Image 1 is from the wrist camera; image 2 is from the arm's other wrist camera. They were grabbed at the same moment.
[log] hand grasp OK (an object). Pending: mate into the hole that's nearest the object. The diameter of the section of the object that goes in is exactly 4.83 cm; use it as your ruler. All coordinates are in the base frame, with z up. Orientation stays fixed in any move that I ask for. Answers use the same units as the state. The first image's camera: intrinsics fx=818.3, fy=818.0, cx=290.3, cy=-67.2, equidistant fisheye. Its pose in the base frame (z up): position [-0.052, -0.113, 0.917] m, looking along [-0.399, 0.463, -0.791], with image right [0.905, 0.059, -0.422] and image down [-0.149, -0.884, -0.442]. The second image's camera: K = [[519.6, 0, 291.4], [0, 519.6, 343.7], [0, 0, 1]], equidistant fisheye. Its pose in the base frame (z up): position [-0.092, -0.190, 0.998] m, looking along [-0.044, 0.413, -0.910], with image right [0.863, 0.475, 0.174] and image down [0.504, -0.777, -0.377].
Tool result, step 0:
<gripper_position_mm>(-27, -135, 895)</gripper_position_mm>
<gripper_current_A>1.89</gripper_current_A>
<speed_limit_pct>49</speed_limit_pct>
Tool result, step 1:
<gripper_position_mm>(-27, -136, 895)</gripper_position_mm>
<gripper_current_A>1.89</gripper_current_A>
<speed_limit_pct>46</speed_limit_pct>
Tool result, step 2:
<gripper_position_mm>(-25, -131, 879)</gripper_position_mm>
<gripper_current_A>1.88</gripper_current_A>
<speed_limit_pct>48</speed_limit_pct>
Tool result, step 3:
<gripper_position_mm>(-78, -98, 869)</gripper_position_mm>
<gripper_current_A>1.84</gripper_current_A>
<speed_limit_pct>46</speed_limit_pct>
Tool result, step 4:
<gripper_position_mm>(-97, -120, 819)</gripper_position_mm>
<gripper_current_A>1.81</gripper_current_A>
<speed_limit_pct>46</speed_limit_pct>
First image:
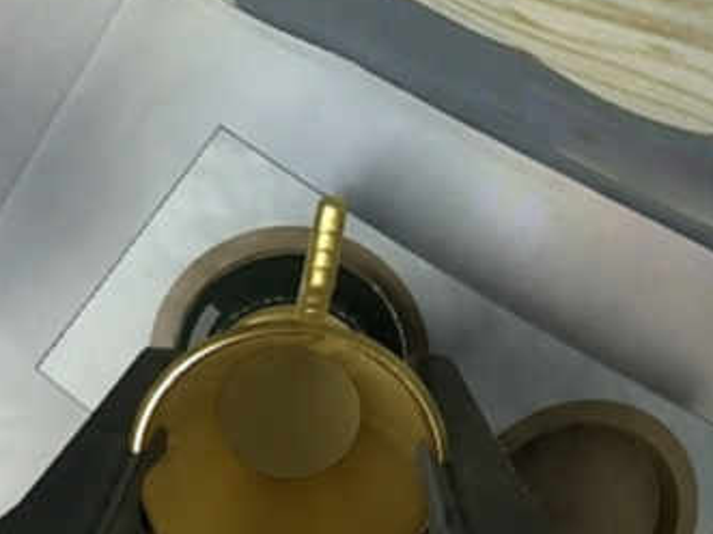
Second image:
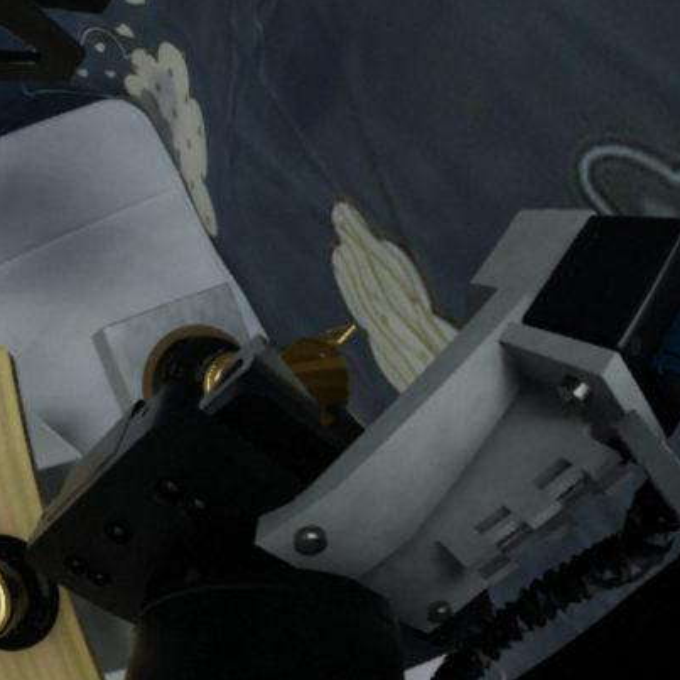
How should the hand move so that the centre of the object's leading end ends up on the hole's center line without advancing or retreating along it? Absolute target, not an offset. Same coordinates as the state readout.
(-97, -120, 819)
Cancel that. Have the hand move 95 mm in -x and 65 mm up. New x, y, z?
(-192, -120, 884)
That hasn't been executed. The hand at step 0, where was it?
(-27, -135, 895)
